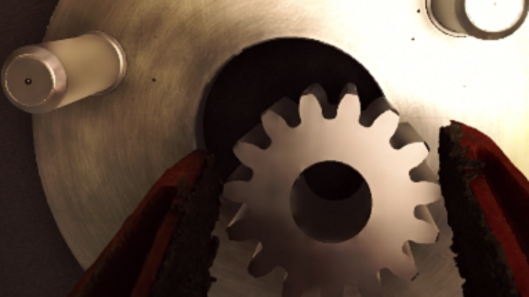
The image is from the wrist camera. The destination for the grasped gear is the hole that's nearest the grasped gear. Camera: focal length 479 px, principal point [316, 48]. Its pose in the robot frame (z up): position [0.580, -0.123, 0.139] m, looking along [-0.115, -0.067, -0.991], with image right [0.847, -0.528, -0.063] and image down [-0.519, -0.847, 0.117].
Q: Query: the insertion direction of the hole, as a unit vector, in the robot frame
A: [0.00, 0.00, -1.00]
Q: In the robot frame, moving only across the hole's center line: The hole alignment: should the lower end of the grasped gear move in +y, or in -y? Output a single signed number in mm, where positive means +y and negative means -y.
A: 10.7
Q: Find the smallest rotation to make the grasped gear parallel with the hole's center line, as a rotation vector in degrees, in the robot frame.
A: [6, -4, 0]
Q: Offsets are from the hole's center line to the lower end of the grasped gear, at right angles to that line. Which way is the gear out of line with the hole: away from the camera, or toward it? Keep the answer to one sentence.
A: It is out of line away from the camera.
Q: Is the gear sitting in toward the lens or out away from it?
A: out
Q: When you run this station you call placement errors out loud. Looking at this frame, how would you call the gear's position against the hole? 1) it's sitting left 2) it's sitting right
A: 2
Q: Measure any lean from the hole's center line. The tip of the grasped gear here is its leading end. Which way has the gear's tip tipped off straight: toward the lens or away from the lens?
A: Away from the lens, by 7°.
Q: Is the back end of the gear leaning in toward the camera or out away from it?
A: toward
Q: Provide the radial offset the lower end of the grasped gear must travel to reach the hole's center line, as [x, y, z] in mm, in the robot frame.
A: [-6.0, 10.7, 0.0]
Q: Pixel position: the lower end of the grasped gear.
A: [334, 169]
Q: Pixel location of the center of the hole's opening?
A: [292, 137]
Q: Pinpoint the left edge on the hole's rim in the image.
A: [195, 116]
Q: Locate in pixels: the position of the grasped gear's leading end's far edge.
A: [315, 254]
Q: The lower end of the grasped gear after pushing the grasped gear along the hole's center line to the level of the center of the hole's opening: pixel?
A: [334, 161]
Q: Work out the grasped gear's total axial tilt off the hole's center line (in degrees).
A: 7°
